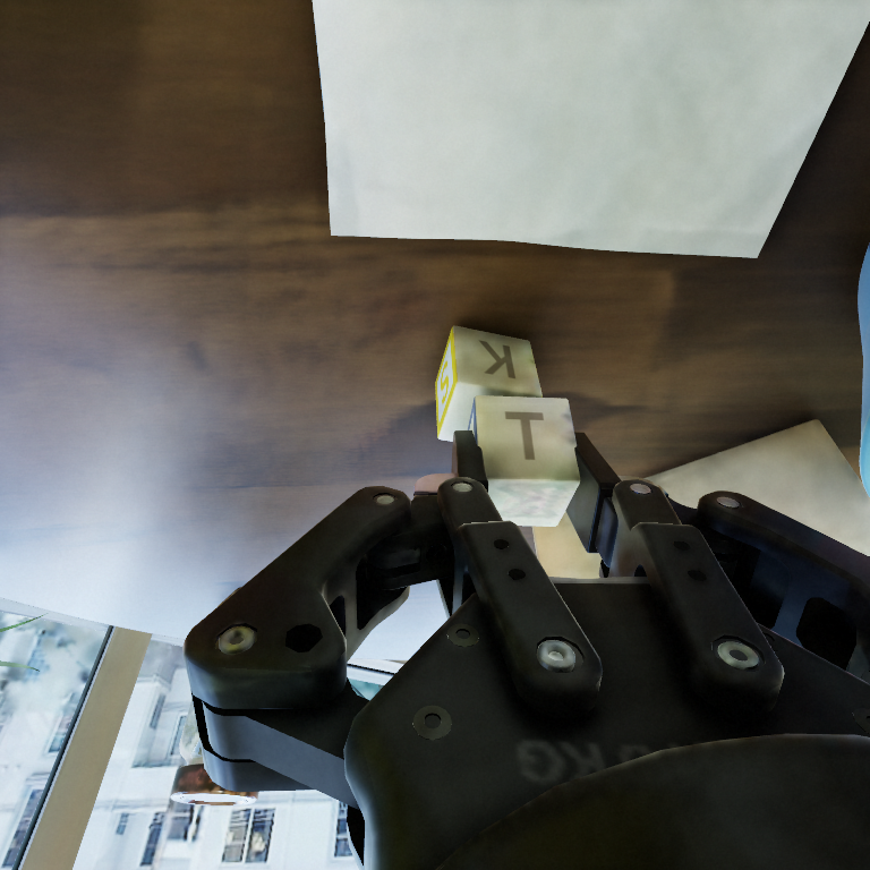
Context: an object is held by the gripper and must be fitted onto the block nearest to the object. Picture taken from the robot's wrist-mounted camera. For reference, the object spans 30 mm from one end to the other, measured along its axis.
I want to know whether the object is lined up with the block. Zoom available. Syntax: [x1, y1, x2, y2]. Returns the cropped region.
[350, 290, 630, 570]
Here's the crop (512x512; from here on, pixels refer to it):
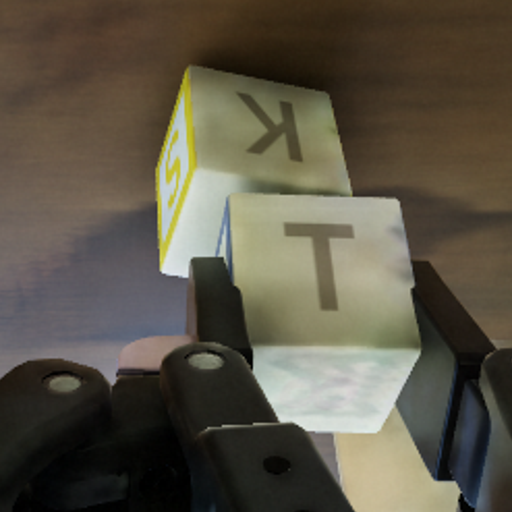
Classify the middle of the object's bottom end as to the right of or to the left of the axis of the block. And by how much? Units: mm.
Right, 7.9 mm
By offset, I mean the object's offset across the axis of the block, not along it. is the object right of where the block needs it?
yes
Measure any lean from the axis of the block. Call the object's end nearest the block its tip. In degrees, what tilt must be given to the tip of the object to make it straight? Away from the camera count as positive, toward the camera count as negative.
+6°
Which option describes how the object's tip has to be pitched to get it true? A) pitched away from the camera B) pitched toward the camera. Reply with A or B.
A
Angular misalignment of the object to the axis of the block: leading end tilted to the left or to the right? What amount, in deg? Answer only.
Right, 1°
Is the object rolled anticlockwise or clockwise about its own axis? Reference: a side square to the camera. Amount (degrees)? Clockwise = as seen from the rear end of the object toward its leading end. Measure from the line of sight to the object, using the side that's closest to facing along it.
Clockwise, 15°
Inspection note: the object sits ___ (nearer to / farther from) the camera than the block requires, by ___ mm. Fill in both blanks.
Farther from, 1.6 mm
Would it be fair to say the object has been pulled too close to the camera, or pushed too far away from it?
pushed
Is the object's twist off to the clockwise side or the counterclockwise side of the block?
counterclockwise
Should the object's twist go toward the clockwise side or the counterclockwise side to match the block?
clockwise
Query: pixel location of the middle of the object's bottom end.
[297, 245]
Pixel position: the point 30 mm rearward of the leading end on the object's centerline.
[314, 390]
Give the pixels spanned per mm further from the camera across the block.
3.7
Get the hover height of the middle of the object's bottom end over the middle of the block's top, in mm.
1.8 mm
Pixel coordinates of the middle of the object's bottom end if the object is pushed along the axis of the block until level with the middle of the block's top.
[296, 237]
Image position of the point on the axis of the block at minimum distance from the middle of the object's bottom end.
[253, 244]
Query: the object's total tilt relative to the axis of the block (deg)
6°
